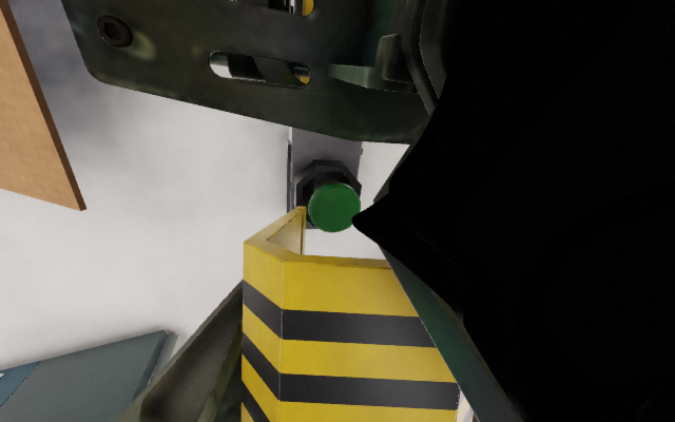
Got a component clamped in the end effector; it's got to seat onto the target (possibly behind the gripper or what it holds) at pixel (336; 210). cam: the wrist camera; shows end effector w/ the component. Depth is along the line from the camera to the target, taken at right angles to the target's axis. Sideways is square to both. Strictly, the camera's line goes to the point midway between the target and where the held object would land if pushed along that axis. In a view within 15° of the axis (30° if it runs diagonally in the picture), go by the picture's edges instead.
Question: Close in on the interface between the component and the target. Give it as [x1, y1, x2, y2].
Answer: [140, 2, 560, 422]
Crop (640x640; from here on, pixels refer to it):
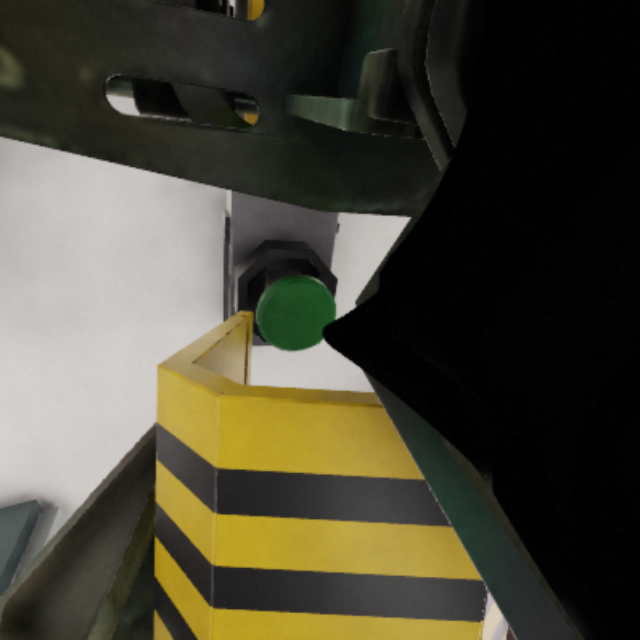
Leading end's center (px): (316, 382)
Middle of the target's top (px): (298, 318)
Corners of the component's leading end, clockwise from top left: (239, 310), (402, 320), (389, 451), (234, 442)
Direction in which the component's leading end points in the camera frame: [0.00, -0.13, 0.99]
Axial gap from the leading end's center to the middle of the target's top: 18.1 mm
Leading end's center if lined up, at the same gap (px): (311, 340)
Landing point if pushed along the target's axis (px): (304, 357)
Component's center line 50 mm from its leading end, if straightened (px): (372, 501)

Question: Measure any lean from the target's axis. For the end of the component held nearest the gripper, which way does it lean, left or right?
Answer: left

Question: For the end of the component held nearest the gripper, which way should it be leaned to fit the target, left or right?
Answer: right

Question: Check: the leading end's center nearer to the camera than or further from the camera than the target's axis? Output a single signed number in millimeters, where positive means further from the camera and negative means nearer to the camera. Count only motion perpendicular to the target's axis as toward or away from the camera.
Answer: +17.6

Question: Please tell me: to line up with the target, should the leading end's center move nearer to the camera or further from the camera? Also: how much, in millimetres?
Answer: Nearer, 17.6 mm

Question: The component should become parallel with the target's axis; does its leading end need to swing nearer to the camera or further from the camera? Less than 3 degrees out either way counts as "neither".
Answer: Nearer

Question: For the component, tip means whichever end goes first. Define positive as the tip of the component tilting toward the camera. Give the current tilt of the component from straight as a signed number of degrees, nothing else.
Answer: -23
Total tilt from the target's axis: 23 degrees
